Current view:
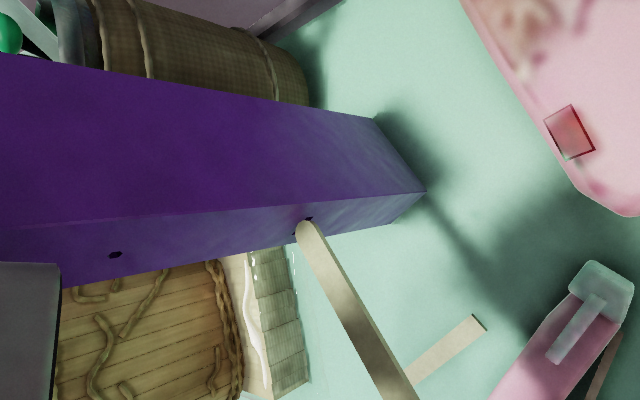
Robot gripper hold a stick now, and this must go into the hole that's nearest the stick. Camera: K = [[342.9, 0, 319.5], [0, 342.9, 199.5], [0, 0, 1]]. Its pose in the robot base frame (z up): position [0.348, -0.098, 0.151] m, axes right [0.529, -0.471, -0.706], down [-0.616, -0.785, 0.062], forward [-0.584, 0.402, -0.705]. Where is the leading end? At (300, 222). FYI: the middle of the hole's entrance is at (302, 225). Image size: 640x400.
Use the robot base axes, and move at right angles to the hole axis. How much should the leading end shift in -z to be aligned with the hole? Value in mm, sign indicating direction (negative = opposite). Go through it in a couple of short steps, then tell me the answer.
Move right ≈ -0.1 mm, along [0.71, 0.00, -0.70]
Move away from the camera ≈ 5.0 mm, along [-0.70, 0.00, -0.71]
z: -0.1 × -0.7 + 5.0 × -0.71 = -3.5 mm
=> 3.5
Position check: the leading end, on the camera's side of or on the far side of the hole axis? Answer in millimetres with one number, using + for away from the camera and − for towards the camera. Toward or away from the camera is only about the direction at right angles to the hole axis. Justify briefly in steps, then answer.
Leading end at (300, 222), hole at (302, 225)
Gap along the axis ≈ 0.6 mm
Pushed straight in, it lands at (300, 221)
Its miss has a component of 5.4 px towards the camera
Scale that way ≈ 1.08 px/mm
Offset = 5.4 / 1.08 = 5.0 mm
=> -5.0
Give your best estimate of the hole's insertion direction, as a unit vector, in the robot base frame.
[0.00, 1.00, 0.00]
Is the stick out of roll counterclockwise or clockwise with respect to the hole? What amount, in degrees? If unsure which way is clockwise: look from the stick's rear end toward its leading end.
clockwise, 5 degrees
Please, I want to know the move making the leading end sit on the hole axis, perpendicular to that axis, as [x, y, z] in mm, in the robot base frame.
[-3.6, 0.0, -3.5]
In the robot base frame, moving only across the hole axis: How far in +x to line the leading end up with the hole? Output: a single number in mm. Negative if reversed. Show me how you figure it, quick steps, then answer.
Move right ≈ -0.1 mm, along [0.71, 0.00, -0.70]
Move away from the camera ≈ 5.0 mm, along [-0.70, 0.00, -0.71]
x: -0.1 × 0.71 + 5.0 × -0.7 = -3.6 mm
=> -3.6
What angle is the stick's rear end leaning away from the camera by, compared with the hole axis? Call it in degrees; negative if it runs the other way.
0
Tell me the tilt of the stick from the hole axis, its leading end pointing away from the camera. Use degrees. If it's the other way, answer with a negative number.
0
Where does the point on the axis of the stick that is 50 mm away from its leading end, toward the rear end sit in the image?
(382, 366)
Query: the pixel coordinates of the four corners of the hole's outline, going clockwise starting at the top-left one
(306, 217), (313, 216), (298, 233), (291, 235)
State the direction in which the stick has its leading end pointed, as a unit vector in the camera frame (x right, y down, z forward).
[-0.48, -0.78, 0.40]
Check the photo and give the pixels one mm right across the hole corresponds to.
2.8
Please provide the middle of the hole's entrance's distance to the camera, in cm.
12.1 cm
